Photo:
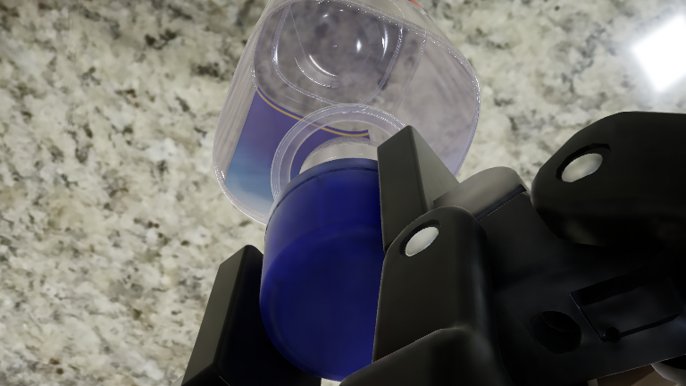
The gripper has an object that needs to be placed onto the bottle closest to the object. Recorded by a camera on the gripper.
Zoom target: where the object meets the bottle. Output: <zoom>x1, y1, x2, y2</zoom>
<zoom>200, 136, 450, 386</zoom>
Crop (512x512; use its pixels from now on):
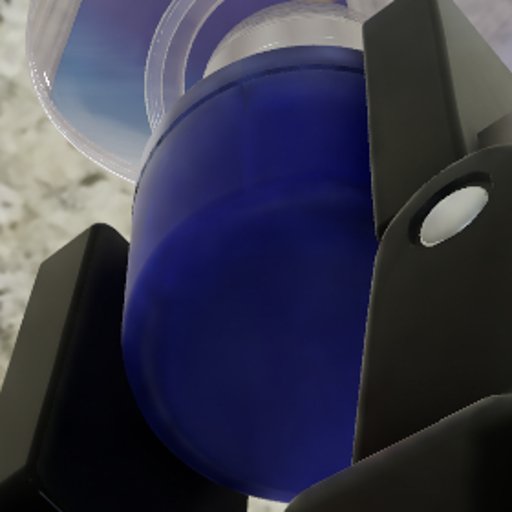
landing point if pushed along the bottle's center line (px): (308, 168)
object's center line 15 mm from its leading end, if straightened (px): (318, 285)
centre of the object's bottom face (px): (311, 202)
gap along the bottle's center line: 7.3 mm

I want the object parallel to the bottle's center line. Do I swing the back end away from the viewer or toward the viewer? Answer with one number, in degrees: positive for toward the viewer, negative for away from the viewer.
6

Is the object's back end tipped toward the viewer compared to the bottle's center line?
no
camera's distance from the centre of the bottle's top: 13.7 cm
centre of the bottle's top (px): (312, 165)
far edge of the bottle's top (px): (323, 288)
